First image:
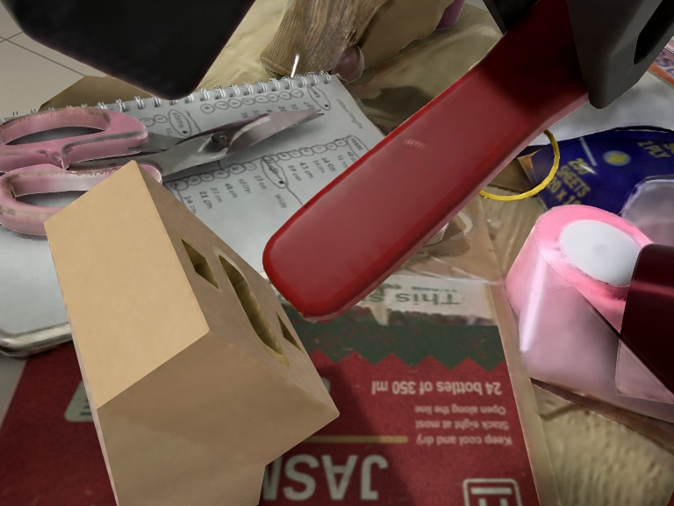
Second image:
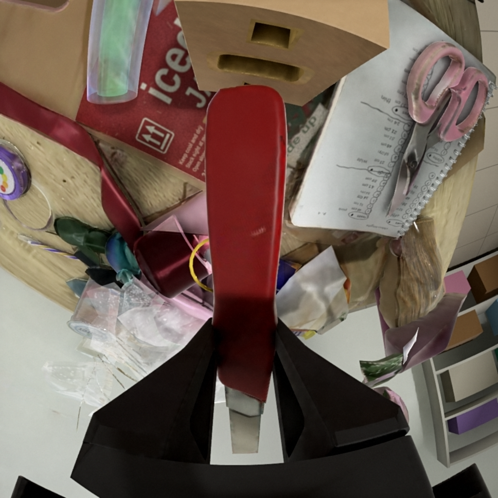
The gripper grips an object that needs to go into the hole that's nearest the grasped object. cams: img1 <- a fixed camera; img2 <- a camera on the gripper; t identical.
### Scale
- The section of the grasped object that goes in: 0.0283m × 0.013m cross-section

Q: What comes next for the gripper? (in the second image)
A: Tilt the object's rear end 7° to the left, pivoting on its leading end. Roll it 17° clockwise, as seen from its rear end. Shift the object 3 mm to the right. Then guide it straight in.
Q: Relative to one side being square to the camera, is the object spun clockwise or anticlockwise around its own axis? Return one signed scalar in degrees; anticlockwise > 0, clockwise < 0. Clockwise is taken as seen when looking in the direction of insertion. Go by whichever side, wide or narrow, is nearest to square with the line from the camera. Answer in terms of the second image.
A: 11
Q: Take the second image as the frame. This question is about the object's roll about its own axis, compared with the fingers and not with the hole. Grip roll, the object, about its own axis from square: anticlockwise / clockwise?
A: anticlockwise
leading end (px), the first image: (283, 296)
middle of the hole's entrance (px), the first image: (249, 303)
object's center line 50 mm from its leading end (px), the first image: (426, 171)
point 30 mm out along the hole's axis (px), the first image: (343, 239)
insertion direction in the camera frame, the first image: [-0.82, 0.57, 0.04]
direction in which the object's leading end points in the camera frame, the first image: [-0.75, 0.66, -0.01]
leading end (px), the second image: (246, 88)
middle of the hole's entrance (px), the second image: (259, 68)
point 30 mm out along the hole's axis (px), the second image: (248, 144)
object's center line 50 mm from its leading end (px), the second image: (245, 223)
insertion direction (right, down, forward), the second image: [0.14, -0.95, -0.29]
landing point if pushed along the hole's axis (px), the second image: (250, 67)
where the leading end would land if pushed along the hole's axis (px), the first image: (256, 315)
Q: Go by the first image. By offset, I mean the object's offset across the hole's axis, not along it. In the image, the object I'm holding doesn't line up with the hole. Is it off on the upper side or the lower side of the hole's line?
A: lower
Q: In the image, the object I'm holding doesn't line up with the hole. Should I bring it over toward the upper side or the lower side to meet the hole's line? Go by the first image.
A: upper
